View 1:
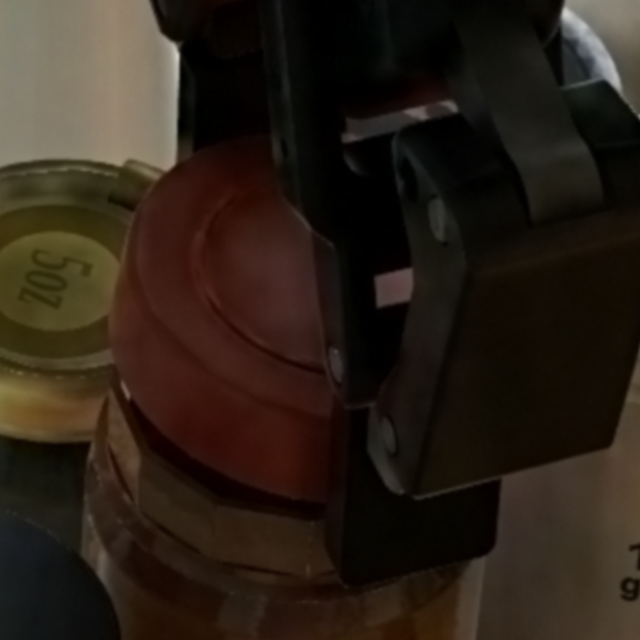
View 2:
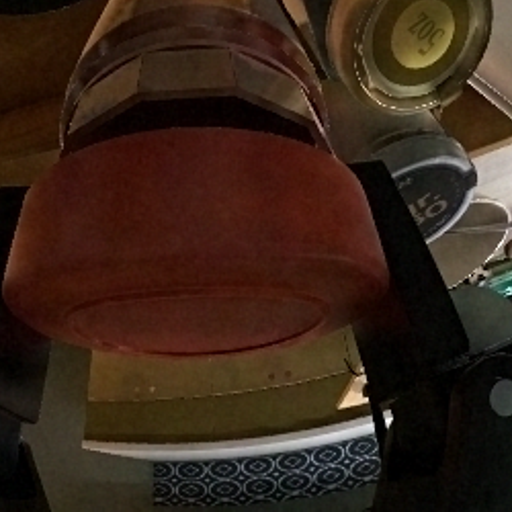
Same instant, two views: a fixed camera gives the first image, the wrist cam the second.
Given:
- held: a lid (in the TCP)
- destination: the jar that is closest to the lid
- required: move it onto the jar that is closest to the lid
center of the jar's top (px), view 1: (297, 379)
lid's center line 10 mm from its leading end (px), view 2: (197, 301)
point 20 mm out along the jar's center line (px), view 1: (305, 274)
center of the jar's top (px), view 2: (197, 210)
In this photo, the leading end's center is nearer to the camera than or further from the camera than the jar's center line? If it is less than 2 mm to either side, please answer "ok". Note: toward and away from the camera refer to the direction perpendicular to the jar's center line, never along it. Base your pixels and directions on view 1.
ok
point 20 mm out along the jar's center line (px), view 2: (201, 322)
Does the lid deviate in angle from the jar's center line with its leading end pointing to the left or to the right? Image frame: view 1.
left
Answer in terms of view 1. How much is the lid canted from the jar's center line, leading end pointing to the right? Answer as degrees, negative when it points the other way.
-8
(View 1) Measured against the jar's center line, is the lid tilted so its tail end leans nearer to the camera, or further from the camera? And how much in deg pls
further, 3°
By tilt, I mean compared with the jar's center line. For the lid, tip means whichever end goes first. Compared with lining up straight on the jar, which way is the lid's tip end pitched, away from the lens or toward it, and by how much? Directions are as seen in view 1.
Toward the lens, 3°
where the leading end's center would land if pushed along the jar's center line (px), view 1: (314, 378)
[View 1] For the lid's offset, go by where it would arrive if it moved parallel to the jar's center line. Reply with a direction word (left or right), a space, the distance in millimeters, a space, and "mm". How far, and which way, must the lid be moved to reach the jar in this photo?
left 2.2 mm
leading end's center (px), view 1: (316, 352)
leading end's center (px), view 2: (195, 243)
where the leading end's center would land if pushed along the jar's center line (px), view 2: (194, 218)
